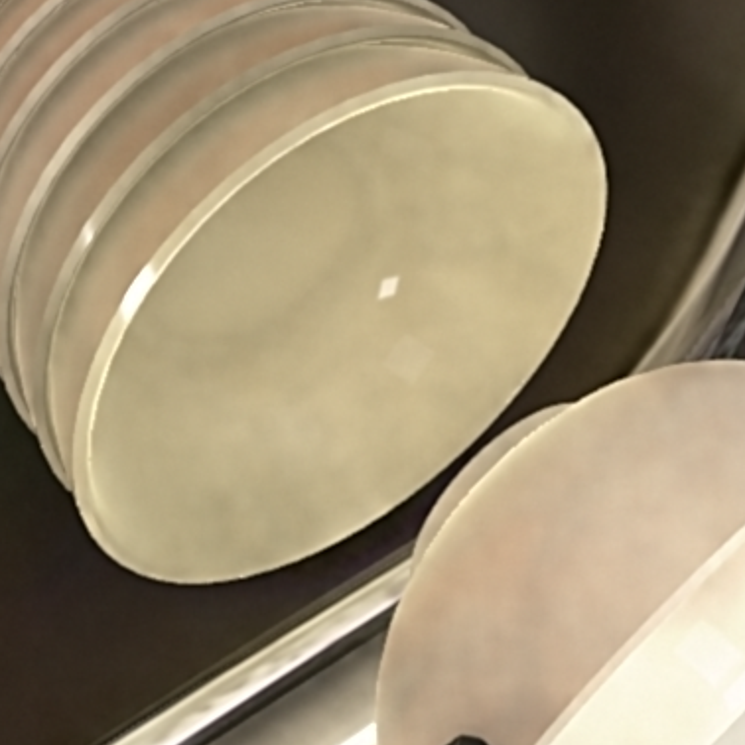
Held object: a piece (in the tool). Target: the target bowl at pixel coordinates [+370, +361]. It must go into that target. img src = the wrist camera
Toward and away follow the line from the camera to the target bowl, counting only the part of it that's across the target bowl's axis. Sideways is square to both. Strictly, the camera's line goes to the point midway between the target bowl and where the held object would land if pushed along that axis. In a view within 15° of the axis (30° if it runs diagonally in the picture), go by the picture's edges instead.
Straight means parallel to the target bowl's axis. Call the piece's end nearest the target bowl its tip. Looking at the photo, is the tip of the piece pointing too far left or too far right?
It's pointing too far left.
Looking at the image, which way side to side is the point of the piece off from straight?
Left
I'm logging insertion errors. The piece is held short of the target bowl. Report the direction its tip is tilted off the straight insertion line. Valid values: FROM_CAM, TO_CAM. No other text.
FROM_CAM
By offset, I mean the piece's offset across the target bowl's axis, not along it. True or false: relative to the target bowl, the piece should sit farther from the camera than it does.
False
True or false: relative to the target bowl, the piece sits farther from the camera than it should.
True
